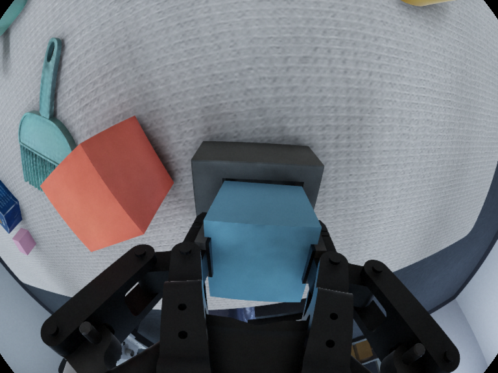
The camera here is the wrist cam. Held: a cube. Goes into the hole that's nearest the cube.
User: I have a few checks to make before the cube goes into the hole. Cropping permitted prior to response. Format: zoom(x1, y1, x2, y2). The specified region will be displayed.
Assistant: zoom(160, 140, 350, 330)
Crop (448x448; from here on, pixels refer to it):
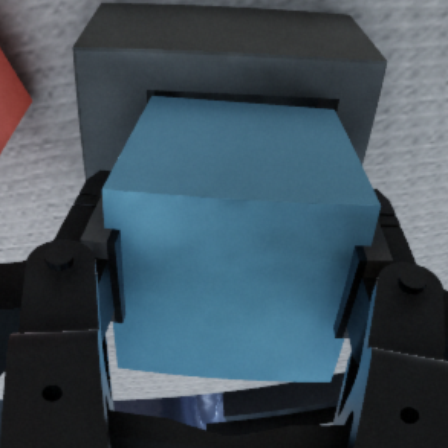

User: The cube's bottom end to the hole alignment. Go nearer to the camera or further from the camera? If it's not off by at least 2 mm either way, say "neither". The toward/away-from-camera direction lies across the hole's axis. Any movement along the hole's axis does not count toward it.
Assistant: neither

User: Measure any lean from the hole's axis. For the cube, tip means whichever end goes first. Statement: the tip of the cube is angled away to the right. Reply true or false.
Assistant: true

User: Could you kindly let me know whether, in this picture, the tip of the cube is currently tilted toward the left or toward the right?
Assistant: The tip is tilted toward the right.

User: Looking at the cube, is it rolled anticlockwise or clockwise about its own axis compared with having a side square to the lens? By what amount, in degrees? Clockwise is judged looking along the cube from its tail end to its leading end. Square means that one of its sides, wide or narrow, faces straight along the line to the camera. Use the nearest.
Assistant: clockwise, 2°

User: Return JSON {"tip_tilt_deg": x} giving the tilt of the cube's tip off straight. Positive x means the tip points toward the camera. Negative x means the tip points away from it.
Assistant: {"tip_tilt_deg": -10}
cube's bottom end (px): (237, 184)
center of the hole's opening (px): (237, 173)
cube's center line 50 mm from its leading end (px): (231, 302)
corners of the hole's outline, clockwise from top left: (146, 89), (340, 97), (308, 238), (150, 234)
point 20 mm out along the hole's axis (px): (241, 218)
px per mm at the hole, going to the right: 3.3
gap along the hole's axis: 6.3 mm
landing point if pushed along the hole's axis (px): (235, 171)
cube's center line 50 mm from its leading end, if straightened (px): (248, 328)
